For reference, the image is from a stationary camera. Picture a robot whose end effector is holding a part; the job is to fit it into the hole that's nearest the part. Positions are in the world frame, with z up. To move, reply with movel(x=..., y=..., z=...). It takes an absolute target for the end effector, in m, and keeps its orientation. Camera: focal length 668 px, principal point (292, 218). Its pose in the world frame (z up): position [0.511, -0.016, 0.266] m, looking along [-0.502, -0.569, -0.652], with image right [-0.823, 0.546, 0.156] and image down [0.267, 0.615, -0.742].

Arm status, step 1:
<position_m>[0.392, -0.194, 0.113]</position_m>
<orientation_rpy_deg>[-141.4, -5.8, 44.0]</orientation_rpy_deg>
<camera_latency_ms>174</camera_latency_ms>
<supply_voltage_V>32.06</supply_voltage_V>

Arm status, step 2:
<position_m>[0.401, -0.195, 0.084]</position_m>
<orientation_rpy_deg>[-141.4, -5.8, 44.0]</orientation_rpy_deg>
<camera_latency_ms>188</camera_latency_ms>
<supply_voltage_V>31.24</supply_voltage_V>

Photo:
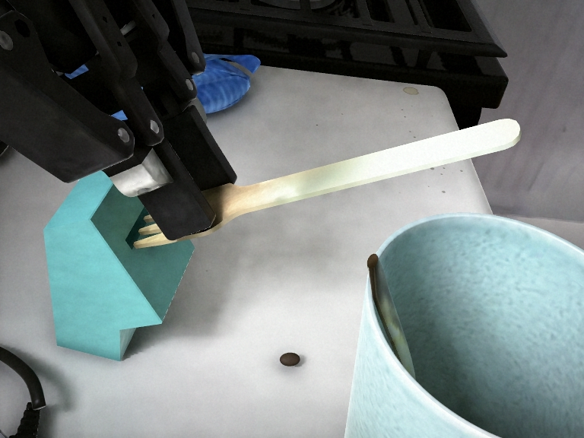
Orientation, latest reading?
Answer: [-141.4, -5.8, 44.0]

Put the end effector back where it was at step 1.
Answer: movel(x=0.392, y=-0.194, z=0.113)

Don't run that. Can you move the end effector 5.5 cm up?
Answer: movel(x=0.401, y=-0.195, z=0.139)
